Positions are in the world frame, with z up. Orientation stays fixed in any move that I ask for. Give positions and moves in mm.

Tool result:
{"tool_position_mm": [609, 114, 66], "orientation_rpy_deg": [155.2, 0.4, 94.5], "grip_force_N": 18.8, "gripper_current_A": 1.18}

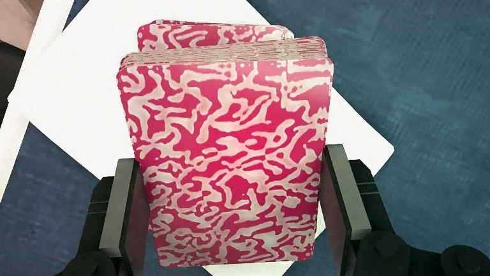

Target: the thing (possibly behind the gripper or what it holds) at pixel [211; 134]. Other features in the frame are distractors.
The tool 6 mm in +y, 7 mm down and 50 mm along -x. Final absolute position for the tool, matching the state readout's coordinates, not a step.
[559, 120, 59]
